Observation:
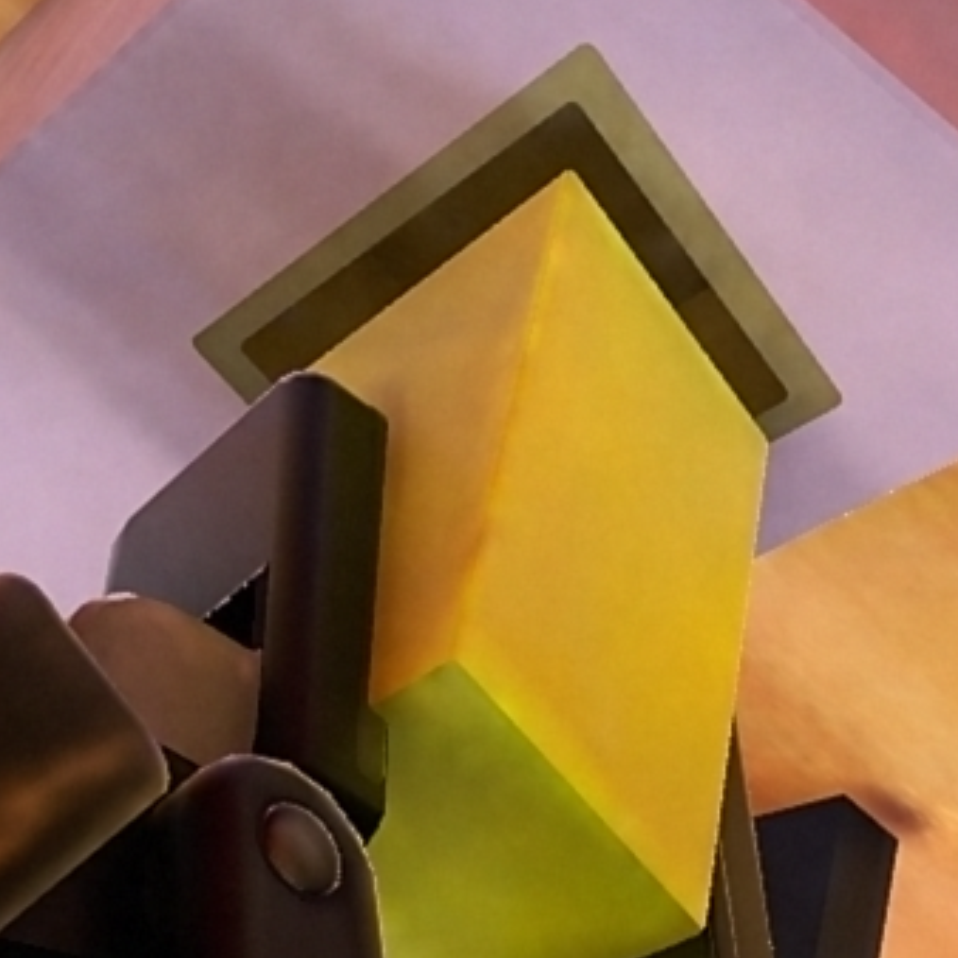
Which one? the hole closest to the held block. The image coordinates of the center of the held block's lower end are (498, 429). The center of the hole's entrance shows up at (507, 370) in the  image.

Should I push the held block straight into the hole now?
Not yet. Tilt the held block's tail end 2 degrees left and 3 degrees away from the camera, pivoting on its leading end. Then slide it straight in.
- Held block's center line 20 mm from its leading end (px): (445, 650)
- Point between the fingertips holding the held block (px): (433, 594)
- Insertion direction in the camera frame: [0.20, -0.72, 0.66]
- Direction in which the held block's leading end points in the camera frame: [0.15, -0.70, 0.70]
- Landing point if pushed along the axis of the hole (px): (514, 377)
